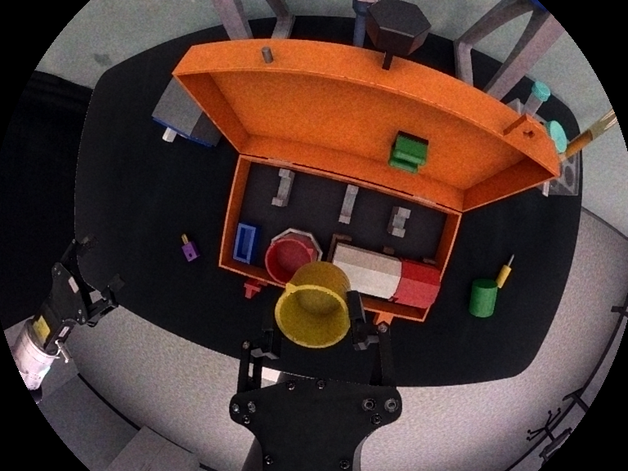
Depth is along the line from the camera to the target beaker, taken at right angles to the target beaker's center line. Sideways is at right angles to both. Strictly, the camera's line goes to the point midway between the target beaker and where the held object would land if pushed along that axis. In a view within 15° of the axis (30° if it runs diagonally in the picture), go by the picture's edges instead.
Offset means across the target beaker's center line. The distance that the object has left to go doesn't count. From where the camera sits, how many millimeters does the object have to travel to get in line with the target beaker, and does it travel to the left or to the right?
38.3 mm, to the left

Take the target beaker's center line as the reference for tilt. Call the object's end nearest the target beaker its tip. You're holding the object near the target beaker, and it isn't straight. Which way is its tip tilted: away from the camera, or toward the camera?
toward

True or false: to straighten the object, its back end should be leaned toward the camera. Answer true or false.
true
